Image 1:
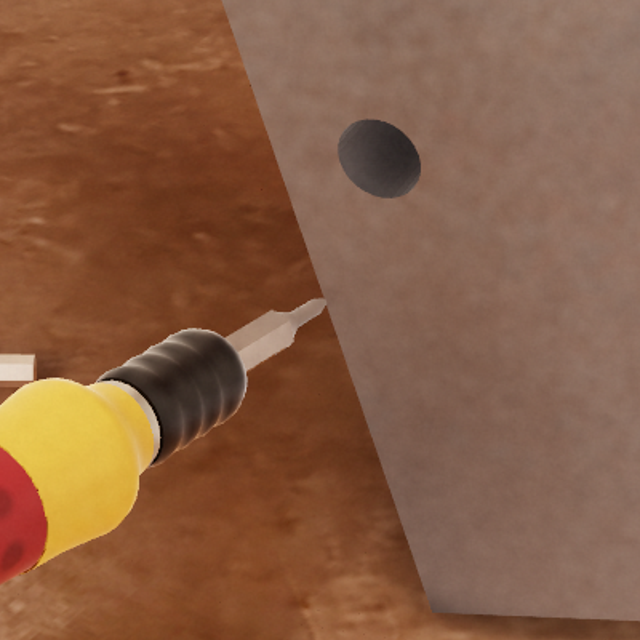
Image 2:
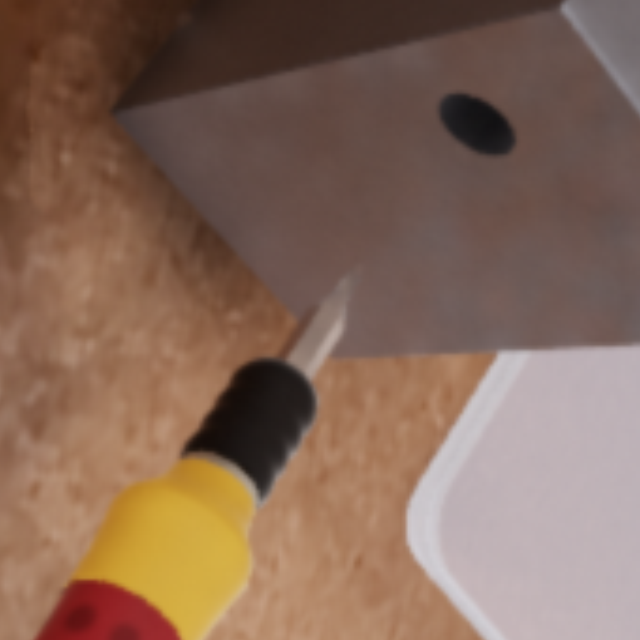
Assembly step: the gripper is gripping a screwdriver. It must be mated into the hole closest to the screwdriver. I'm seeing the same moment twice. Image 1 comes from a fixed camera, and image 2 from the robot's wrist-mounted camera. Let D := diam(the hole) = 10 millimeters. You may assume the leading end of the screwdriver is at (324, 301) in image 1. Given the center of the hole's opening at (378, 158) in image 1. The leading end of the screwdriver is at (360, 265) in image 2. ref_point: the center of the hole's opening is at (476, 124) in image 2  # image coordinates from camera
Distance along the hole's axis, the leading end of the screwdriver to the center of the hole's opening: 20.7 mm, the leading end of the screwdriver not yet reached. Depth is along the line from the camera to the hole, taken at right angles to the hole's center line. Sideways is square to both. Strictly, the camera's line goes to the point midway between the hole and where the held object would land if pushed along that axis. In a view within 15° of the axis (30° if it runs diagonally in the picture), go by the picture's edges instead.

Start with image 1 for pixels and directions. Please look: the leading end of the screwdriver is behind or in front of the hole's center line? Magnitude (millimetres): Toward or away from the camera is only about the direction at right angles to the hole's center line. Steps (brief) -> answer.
Image 1: leading end at (324, 301), hole at (378, 158)
Image 2: leading end at (360, 265), hole at (476, 124)
Let g be the gap along the axis, d the offset away from image 1's camera, and s the offset to the right in image 1
s ≈ 5.2 mm
In image 1 it looks 15.1 mm out along the axis: 0.63 g + 0.78 d - 0.01 s = 15.1
In image 2 it looks -2.0 mm across the axis (right is positive): -0.99 d + 0.17 s = -2.0
Solving: g = 20.4 mm, d = 2.9 mm
=> behind, 2.9 mm
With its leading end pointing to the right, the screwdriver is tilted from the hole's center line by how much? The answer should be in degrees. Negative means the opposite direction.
13
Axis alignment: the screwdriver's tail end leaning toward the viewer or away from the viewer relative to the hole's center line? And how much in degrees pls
toward, 3°
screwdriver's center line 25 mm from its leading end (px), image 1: (184, 386)
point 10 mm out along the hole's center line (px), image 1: (341, 203)
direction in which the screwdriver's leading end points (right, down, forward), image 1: [0.62, -0.33, 0.71]
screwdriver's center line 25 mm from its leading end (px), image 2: (262, 416)
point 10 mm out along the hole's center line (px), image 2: (434, 186)
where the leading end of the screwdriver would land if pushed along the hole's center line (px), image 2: (448, 137)
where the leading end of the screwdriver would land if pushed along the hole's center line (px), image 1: (402, 204)
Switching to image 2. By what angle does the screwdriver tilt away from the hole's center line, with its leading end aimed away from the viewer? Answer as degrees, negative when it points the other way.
13
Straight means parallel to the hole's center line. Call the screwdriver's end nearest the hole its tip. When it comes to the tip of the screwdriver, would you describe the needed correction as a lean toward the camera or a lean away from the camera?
Toward
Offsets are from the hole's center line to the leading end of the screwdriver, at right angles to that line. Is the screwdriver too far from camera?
Yes
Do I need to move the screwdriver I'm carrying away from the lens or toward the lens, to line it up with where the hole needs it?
I need to move it toward the lens.
